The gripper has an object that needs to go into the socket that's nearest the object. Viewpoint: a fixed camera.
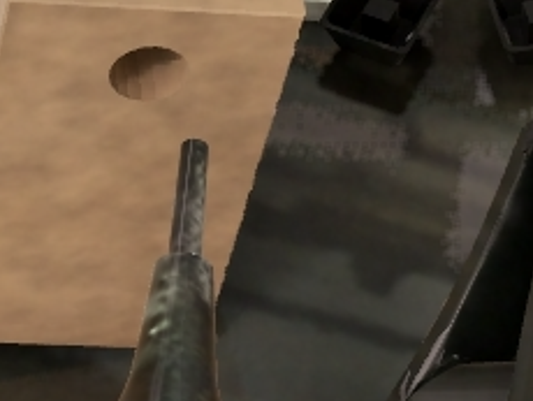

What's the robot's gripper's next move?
Swing the object's back end 10° right and 3° to the near side, pivoting on its leading end. Move the object 5.6 mm left and 1.9 mm to the near side. Then push it straight in.
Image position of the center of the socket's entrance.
(149, 73)
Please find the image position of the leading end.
(194, 147)
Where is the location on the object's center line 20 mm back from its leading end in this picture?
(185, 253)
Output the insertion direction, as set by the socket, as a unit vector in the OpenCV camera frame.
[-0.07, -0.75, 0.66]
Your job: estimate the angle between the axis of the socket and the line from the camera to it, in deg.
49
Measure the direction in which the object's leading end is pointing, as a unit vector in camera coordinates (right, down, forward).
[0.10, -0.79, 0.60]
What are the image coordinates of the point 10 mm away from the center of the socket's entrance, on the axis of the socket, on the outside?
(155, 121)
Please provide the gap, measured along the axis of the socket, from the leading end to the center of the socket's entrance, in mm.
14.6
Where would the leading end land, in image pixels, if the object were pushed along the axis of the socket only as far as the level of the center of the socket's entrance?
(185, 77)
